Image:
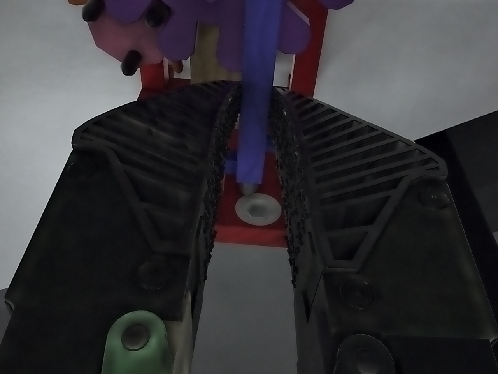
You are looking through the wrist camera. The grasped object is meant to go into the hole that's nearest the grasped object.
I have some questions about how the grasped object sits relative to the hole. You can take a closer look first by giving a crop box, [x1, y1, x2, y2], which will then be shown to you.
[170, 110, 310, 250]
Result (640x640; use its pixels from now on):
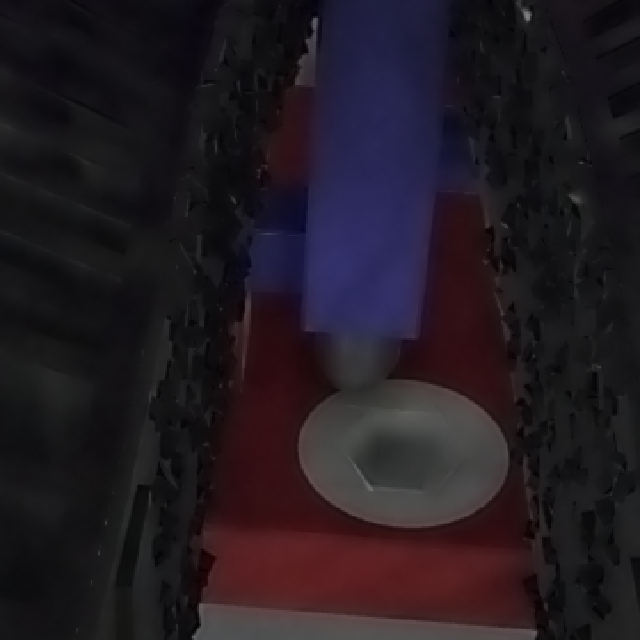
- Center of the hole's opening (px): (403, 453)
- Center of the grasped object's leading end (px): (355, 373)
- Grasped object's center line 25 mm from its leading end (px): (377, 107)
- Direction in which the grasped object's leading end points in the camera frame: [-0.06, 0.68, 0.73]
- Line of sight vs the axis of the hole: 46°
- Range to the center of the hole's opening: 15.5 cm
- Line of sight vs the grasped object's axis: 42°
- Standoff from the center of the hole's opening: 3 mm
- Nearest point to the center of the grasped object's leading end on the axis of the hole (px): (407, 420)
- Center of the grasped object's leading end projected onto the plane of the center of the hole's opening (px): (352, 407)
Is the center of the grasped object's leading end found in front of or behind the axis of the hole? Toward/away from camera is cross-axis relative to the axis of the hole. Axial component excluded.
Behind
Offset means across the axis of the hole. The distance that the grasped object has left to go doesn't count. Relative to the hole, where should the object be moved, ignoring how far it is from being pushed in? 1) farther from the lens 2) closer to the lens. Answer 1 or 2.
2
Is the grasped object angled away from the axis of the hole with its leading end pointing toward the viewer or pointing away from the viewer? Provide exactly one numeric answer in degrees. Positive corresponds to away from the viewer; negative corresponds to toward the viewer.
+5
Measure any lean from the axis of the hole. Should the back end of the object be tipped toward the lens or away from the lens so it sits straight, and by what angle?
Away from the lens, 5°
